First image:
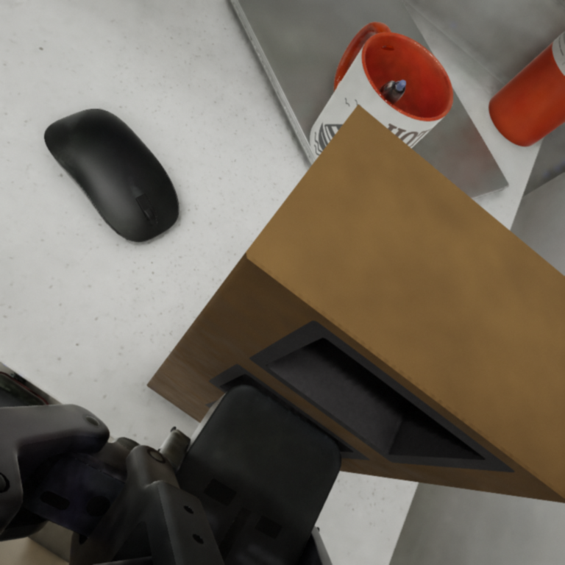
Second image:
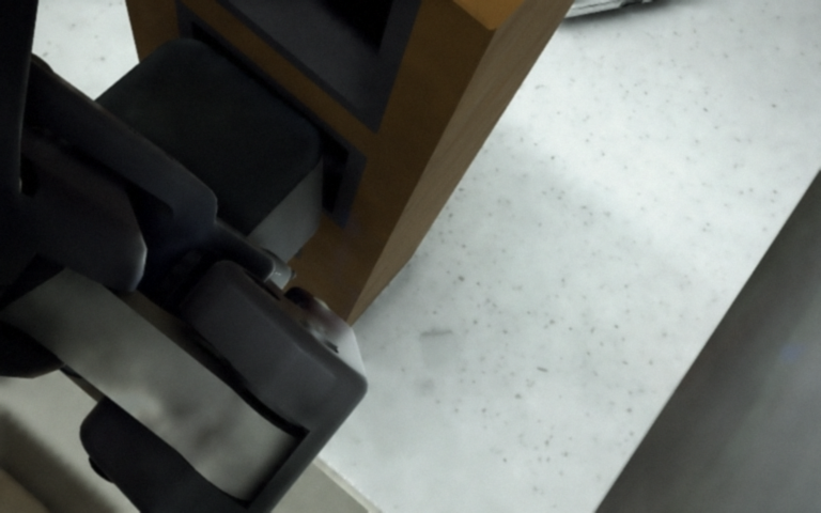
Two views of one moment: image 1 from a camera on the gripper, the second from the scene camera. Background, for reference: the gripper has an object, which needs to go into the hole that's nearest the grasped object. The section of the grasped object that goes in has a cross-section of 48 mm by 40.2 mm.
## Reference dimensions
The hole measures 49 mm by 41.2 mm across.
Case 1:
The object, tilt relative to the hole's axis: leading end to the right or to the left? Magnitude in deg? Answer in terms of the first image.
0 degrees
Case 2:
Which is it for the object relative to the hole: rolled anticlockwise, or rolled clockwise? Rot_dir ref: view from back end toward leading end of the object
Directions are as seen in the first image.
Anticlockwise
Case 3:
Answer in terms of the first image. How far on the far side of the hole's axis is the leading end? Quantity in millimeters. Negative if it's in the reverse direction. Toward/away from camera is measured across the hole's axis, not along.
0
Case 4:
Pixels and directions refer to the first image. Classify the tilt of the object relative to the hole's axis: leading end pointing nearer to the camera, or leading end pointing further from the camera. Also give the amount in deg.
0 degrees
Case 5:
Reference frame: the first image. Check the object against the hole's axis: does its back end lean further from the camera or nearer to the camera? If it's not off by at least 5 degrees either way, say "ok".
ok
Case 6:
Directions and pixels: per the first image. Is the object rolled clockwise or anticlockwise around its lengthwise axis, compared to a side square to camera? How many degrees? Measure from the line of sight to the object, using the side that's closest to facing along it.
11 degrees clockwise
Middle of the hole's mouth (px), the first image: (280, 416)
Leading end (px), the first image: (279, 417)
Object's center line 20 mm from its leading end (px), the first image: (252, 465)
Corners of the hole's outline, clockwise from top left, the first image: (218, 386), (245, 373), (355, 452), (307, 449)
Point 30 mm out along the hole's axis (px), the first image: (239, 489)
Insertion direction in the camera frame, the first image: [0.49, -0.73, 0.47]
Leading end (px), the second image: (265, 126)
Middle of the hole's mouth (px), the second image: (267, 125)
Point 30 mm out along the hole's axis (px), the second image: (184, 204)
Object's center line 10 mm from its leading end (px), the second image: (238, 151)
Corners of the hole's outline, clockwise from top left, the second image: (191, 19), (350, 151), (332, 214), (200, 103)
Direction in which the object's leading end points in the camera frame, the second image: [0.62, -0.70, 0.36]
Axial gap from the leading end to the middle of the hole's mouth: 1 mm
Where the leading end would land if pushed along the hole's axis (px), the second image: (267, 124)
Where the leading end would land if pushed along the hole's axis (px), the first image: (280, 416)
